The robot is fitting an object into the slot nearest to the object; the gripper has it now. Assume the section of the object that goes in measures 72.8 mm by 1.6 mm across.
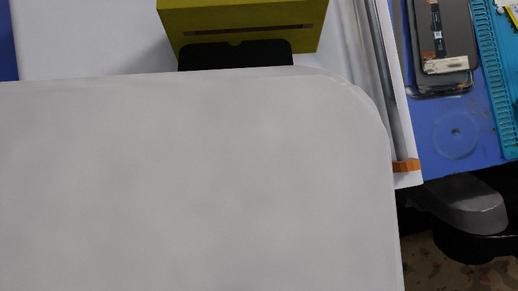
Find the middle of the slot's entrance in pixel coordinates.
(248, 29)

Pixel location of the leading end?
(234, 41)

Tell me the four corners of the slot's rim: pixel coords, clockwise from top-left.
(193, 31), (303, 24), (302, 28), (194, 35)

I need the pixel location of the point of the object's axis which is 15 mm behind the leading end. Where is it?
(235, 59)

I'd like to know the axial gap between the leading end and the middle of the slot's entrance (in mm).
13 mm

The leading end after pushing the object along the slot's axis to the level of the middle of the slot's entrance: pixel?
(234, 27)

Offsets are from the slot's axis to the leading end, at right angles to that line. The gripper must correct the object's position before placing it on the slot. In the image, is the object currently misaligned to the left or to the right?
To the left

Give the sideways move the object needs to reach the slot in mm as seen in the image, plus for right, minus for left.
+10 mm

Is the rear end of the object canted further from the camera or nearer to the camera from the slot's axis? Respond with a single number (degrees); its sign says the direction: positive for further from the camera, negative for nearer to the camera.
-1
